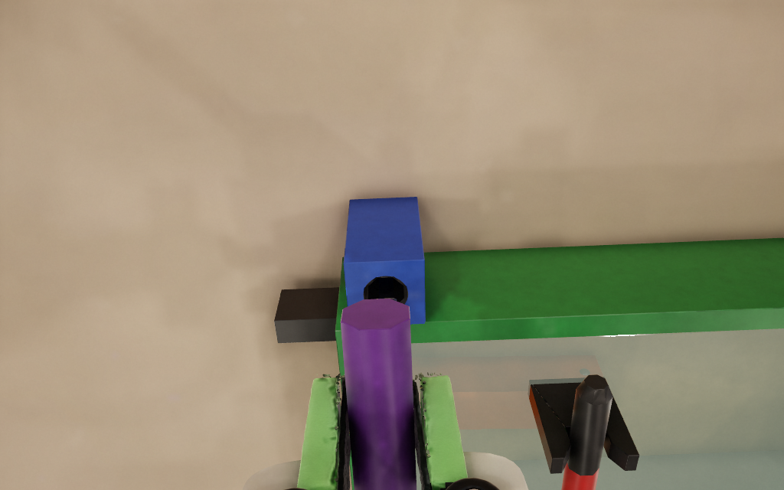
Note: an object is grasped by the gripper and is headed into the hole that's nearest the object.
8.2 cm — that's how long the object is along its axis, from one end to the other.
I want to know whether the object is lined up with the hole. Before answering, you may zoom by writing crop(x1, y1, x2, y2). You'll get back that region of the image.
crop(330, 240, 450, 360)
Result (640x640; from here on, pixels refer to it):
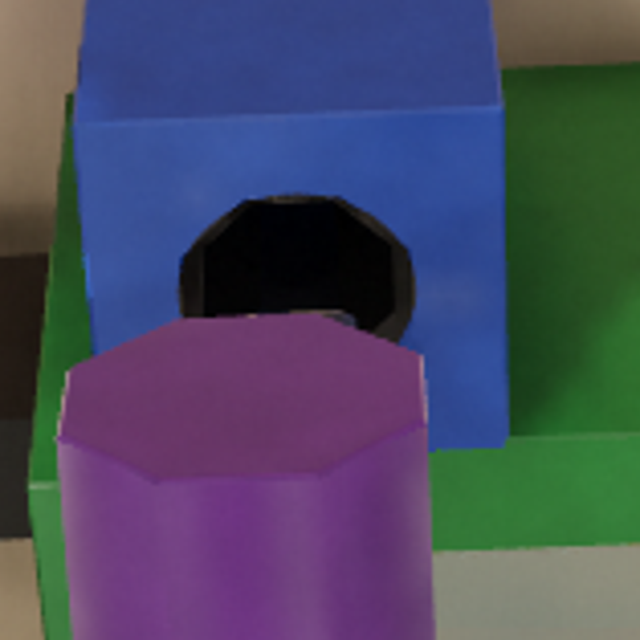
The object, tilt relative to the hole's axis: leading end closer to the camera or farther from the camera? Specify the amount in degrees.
11 degrees farther
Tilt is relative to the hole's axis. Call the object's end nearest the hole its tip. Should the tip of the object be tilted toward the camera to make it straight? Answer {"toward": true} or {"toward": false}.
{"toward": true}
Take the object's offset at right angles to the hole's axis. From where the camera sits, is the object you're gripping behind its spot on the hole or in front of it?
Behind
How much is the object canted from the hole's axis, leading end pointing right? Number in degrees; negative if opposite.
1
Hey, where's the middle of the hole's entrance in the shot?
(297, 293)
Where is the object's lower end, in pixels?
(296, 352)
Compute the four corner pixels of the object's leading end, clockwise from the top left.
(241, 306), (347, 302), (352, 398), (246, 402)
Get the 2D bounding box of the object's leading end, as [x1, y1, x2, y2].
[241, 302, 352, 402]
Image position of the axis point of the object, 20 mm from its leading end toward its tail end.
(294, 497)
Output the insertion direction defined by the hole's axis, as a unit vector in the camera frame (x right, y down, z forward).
[-0.02, -0.51, 0.86]
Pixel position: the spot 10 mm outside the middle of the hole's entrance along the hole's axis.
(298, 383)
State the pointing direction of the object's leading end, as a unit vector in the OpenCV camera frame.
[0.00, -0.34, 0.94]
